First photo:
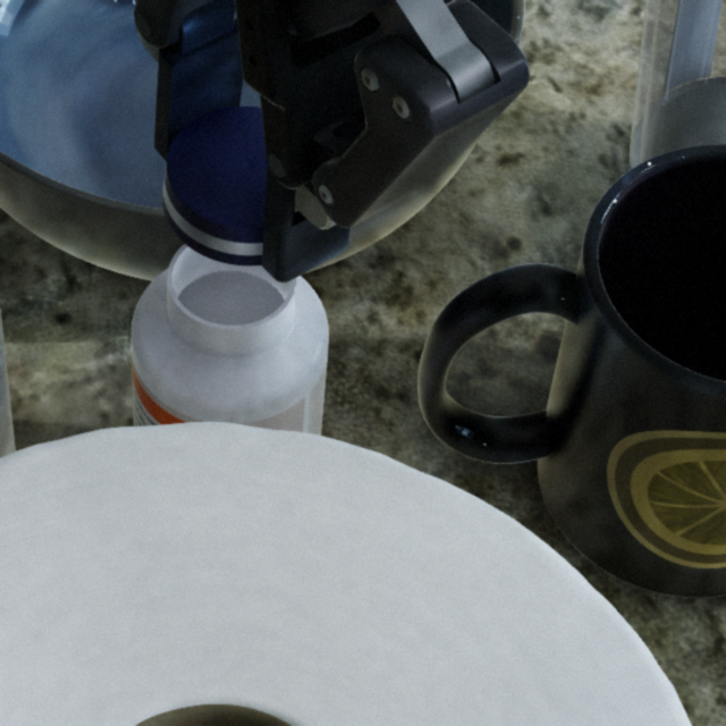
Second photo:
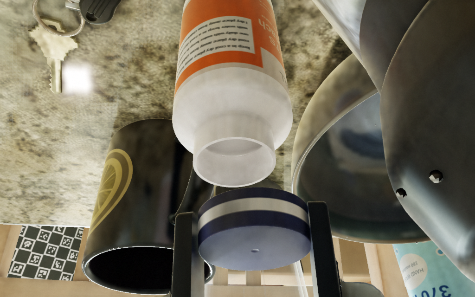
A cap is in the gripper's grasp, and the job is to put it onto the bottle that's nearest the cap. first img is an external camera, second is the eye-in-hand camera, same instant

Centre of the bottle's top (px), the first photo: (231, 278)
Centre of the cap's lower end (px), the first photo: (245, 202)
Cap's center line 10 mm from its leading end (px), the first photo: (247, 175)
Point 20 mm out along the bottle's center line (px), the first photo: (233, 225)
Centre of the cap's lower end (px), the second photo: (253, 215)
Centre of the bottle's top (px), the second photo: (234, 164)
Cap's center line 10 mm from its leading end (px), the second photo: (254, 241)
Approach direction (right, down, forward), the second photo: [-0.04, -0.77, 0.64]
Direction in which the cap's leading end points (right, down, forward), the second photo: [-0.03, -0.79, 0.61]
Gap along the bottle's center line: 18 mm
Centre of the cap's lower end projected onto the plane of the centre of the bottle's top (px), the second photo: (249, 174)
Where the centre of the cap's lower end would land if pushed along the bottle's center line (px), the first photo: (243, 251)

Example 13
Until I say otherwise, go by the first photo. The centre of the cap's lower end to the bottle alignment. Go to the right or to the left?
Left

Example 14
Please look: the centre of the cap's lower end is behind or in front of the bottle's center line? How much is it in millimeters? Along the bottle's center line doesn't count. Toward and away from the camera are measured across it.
9 mm behind

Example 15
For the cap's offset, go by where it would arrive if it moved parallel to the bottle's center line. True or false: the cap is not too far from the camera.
False

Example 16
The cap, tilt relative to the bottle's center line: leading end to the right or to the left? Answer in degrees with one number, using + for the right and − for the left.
-2

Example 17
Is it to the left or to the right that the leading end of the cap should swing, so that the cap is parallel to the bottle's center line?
Right
